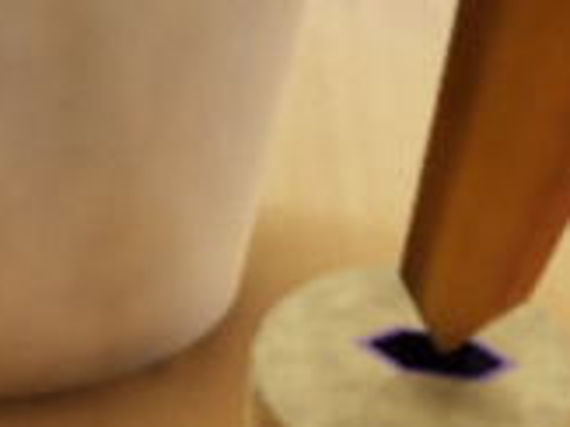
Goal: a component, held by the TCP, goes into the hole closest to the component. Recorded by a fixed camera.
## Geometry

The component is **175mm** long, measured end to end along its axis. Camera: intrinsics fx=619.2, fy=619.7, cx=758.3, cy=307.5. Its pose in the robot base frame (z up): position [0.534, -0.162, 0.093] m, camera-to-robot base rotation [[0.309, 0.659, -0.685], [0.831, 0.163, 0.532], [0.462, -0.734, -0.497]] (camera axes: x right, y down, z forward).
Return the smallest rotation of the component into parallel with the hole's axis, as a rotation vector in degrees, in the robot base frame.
[-1, -19, 0]
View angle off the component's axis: 27 degrees
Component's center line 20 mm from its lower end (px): (476, 262)
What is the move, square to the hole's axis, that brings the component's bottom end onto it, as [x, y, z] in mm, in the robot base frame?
[-0.2, -0.2, 0.0]
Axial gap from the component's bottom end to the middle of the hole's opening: 0 mm
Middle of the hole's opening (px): (439, 354)
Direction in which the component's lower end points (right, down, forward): [-0.52, 0.49, 0.70]
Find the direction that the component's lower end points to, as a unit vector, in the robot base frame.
[-0.32, 0.02, -0.95]
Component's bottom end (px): (442, 353)
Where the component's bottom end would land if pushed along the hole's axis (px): (441, 355)
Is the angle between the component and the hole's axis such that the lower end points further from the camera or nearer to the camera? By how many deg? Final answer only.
19 degrees further
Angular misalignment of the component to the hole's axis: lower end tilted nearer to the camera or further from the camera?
Further
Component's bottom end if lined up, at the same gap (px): (440, 351)
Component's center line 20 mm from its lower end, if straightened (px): (482, 217)
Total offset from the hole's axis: 0 mm
